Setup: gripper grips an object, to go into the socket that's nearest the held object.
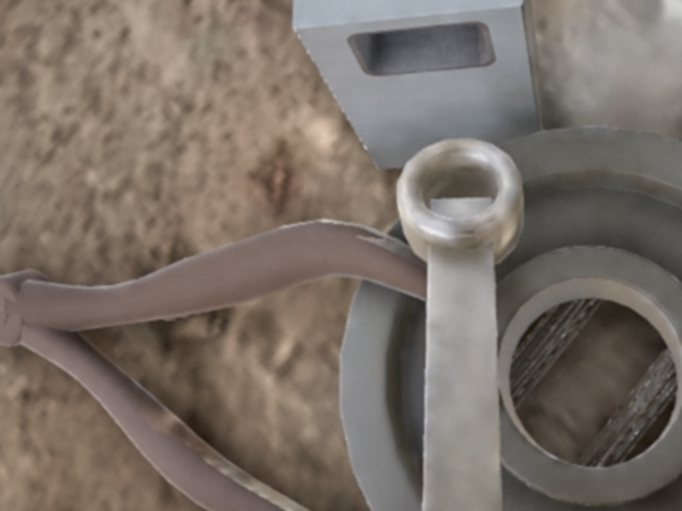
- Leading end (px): x=460, y=156
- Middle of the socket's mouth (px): x=423, y=50
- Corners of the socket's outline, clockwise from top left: x=351, y=36, x=481, y=23, x=490, y=64, x=370, y=75
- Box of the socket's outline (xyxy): [351, 23, 490, 75]
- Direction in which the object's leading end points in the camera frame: [0.00, -0.78, 0.63]
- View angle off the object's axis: 51°
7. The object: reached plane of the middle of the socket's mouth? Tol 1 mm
No
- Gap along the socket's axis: 24.4 mm
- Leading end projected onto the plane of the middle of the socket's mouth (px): x=456, y=63
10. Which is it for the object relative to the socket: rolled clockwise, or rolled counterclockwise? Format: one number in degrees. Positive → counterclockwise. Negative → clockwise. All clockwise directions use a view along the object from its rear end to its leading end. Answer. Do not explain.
-5
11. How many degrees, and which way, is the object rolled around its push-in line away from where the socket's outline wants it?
5° clockwise.
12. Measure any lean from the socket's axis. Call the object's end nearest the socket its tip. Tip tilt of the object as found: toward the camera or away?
As found, the tip is tilted 17° away from the camera.
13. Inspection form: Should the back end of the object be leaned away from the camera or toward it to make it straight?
The back end should be leaned 17° away from the camera.
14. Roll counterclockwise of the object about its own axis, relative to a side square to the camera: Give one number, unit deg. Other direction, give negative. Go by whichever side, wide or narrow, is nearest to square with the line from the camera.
+2
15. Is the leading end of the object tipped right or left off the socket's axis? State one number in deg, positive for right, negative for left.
+1
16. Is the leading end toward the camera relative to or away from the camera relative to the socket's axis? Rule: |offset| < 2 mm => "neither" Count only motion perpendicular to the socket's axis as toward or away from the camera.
Away
